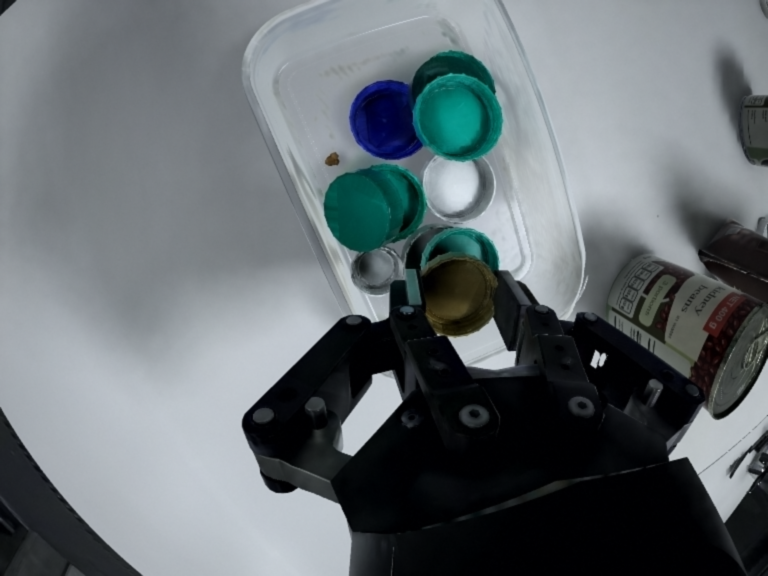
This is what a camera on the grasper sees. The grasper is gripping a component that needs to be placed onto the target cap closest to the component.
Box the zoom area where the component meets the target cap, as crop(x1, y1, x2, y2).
crop(350, 190, 550, 390)
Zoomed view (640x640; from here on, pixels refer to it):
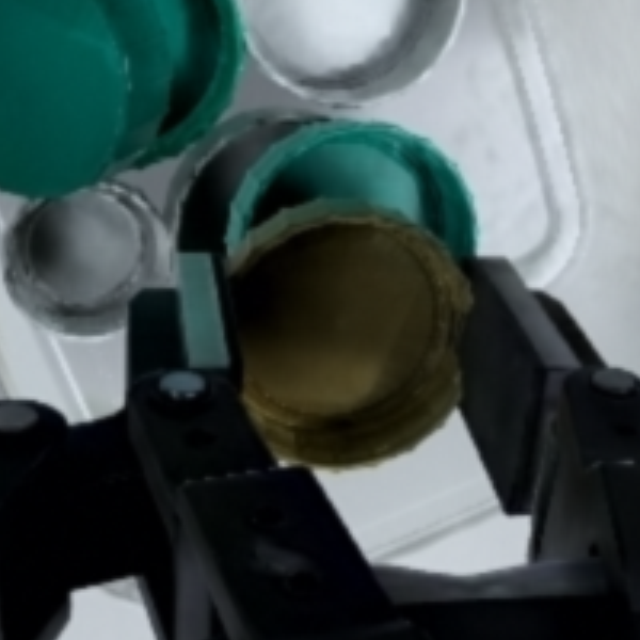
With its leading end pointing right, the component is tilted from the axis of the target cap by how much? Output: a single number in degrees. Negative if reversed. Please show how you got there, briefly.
Leading end at (333, 319)
10 mm back along its center line: (344, 345)
If it were straight, that would be at (352, 342)
The difference has a component of 8.1 px left
At about 6.6 px/mm, that's 8.1 / 6.6 = 1.2 mm
Its tail end leans asin(1.2 / 10) = 7° that way, so its leading end points right
So: 7
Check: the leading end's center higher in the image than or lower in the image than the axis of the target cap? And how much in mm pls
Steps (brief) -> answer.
Leading end at (333, 319), target cap at (363, 253)
Gap along the axis ≈ 7.3 mm
Pushed straight on, it lands at (320, 304)
Its miss has a component of 50.1 px down in the image
Scale that way ≈ 6.1 px/mm
Offset = 50.1 / 6.1 = 8.2 mm
So: 8.2 mm lower
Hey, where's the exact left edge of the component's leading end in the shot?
(202, 318)
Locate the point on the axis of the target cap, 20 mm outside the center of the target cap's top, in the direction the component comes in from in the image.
(406, 292)
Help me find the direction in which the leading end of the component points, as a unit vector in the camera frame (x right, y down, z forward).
[0.03, -0.37, 0.93]
